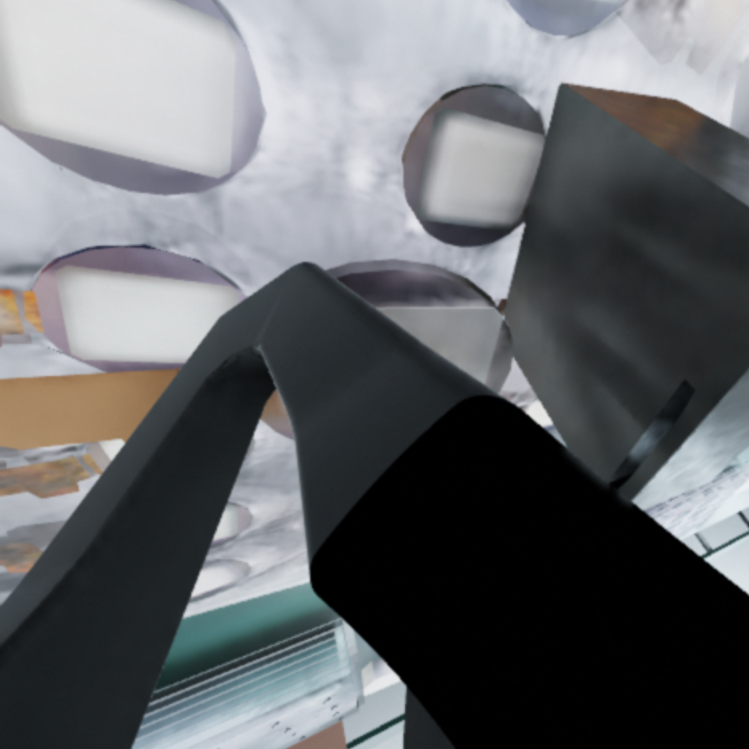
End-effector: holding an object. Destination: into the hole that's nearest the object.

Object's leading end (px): x=509, y=363
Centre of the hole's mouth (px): x=645, y=445
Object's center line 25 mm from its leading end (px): x=364, y=380
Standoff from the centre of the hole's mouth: 33.7 mm
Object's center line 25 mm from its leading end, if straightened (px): x=366, y=390
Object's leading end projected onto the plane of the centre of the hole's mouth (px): x=647, y=337
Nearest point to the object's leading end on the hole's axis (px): x=518, y=488

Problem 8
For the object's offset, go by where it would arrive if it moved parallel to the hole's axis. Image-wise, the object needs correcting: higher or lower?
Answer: Lower

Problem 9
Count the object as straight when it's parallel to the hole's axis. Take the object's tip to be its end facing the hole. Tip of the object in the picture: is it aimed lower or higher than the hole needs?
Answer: lower

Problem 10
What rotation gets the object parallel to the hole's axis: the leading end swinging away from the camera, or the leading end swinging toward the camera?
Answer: Away

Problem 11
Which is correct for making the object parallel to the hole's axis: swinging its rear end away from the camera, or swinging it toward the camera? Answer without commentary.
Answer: Toward

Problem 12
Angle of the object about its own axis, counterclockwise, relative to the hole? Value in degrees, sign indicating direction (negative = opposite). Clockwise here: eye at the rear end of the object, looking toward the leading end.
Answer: 0

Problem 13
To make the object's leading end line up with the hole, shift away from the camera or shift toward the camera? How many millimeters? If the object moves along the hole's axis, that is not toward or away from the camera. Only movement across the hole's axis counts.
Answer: Away, 10.9 mm

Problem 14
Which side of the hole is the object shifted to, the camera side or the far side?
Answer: The camera side, 10.9 mm.
